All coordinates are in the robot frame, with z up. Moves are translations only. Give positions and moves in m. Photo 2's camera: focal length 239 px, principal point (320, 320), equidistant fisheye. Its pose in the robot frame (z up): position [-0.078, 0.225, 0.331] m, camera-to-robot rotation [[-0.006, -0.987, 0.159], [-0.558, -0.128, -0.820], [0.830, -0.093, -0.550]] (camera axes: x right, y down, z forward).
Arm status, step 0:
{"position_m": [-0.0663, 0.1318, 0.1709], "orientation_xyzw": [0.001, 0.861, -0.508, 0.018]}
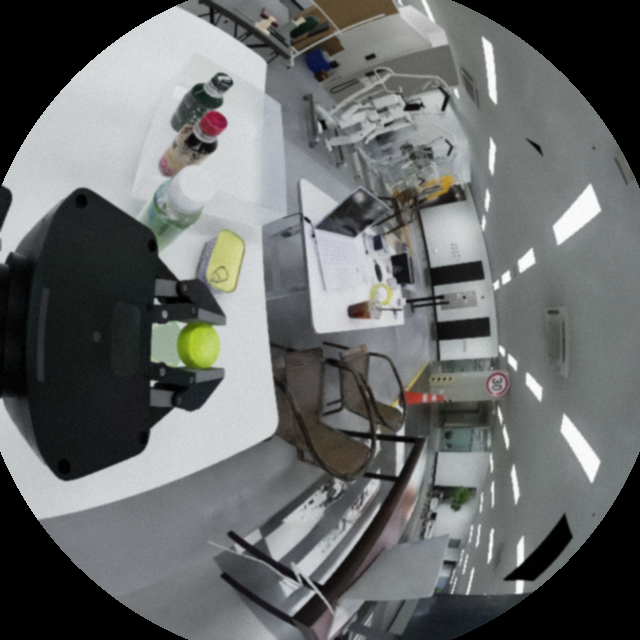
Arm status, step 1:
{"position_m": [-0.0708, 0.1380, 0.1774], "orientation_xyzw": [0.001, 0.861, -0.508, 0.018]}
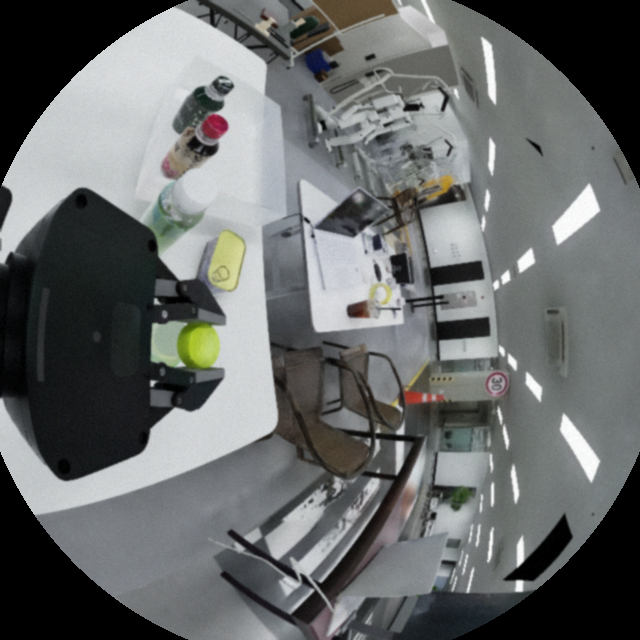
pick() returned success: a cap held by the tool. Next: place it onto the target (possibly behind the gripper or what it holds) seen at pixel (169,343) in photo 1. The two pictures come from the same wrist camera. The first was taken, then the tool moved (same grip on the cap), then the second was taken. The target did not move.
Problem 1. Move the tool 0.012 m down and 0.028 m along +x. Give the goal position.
[-0.0428, 0.1380, 0.1654]
